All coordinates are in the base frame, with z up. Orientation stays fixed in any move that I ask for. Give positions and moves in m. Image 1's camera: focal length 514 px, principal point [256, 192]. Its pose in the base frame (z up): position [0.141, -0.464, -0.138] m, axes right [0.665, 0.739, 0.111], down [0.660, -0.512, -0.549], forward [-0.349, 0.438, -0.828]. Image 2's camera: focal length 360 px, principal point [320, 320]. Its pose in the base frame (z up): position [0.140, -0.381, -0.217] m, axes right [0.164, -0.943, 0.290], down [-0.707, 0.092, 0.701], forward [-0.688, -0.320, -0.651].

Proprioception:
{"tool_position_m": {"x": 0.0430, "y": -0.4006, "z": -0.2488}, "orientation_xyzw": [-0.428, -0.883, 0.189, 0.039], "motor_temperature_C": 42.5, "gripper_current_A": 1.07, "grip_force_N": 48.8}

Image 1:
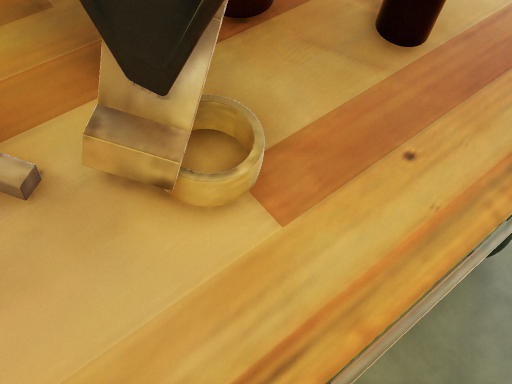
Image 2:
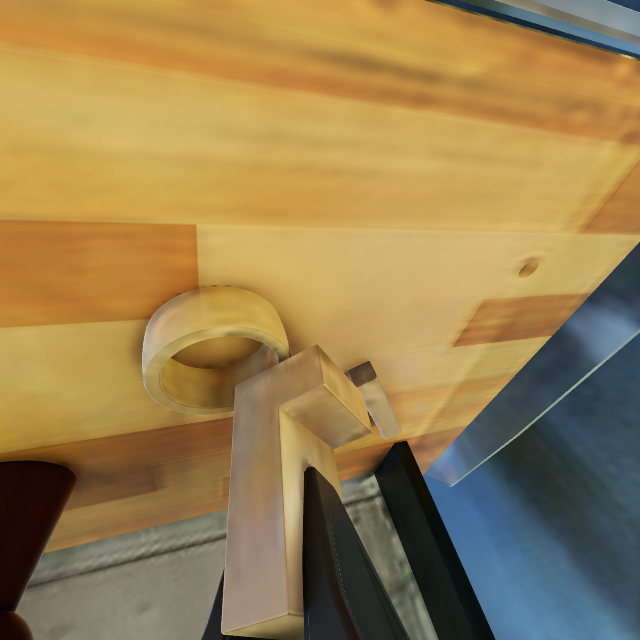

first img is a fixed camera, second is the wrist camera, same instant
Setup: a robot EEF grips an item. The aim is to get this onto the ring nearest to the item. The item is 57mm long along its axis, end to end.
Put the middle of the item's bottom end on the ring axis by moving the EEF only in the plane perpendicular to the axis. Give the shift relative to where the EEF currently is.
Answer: {"x": 0.0075, "y": 0.0236, "z": 0.0000}
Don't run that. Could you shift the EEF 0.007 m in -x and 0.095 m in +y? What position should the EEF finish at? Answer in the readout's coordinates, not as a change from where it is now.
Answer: {"x": 0.0360, "y": -0.3056, "z": -0.2488}
